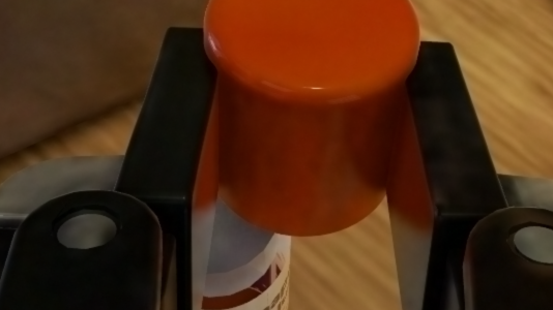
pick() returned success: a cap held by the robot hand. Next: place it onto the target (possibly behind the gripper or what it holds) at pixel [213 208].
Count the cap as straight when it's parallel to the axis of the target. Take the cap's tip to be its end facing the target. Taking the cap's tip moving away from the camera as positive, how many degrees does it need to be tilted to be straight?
10°
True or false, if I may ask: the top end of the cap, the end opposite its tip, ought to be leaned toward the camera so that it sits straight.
True
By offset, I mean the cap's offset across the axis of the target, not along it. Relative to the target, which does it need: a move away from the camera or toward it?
away
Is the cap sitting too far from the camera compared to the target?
No
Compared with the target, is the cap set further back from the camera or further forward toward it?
Further forward
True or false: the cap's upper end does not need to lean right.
true
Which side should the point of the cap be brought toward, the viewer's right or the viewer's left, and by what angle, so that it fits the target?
The viewer's right, 2°
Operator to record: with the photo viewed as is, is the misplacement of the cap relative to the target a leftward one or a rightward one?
Rightward
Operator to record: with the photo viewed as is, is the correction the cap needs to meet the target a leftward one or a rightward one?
Leftward
